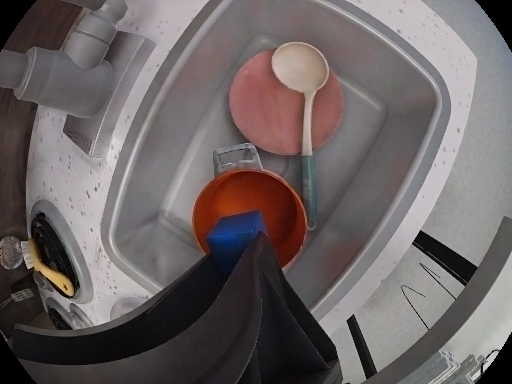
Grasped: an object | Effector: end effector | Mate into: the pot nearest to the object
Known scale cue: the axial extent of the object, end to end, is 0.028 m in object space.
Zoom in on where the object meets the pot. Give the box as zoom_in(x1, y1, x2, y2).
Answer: zoom_in(180, 120, 370, 310)
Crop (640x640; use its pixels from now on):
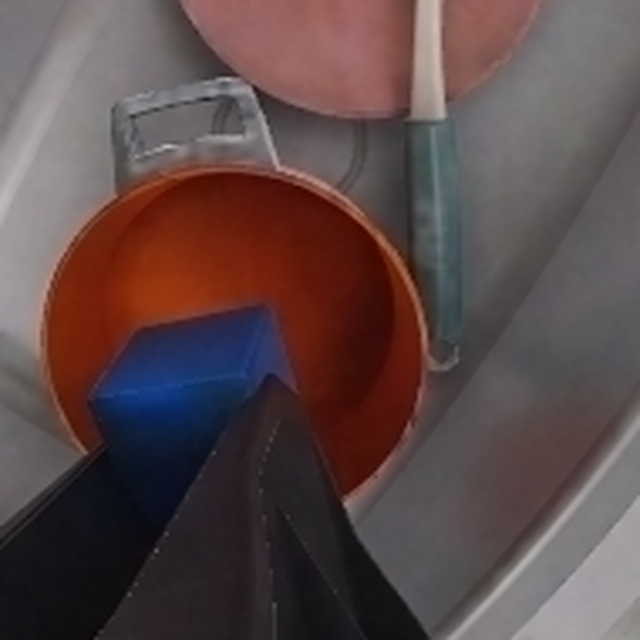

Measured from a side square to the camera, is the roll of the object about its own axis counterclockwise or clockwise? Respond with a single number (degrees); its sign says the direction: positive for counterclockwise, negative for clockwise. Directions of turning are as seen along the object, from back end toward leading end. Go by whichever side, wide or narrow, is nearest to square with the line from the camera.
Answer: 36

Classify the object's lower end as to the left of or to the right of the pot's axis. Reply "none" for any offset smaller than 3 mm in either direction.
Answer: none

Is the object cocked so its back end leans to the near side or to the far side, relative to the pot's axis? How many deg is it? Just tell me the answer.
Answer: 8° to the far side

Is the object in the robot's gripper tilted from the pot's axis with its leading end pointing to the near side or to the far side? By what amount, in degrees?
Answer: 8° to the near side

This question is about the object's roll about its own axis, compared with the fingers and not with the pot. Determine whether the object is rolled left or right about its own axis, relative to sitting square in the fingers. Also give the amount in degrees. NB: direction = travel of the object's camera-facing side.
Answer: 12° right

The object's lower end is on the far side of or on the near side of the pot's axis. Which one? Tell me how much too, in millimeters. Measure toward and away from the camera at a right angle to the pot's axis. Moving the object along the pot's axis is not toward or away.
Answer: 1.1 mm to the near side

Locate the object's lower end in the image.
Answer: [222, 376]

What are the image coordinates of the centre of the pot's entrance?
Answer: [228, 366]

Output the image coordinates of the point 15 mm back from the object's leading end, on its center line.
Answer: [205, 417]

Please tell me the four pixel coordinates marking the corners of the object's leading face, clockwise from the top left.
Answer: [134, 325], [272, 298], [309, 424], [179, 443]

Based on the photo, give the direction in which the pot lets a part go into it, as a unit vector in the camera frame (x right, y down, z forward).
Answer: [0.09, -0.19, 0.98]

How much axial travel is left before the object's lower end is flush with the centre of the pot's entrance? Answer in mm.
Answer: 8.8 mm

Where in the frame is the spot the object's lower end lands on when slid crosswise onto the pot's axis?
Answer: [222, 382]

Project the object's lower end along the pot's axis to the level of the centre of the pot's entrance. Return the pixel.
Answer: [228, 361]

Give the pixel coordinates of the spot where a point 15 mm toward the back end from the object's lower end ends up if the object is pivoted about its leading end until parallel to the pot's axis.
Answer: [210, 408]
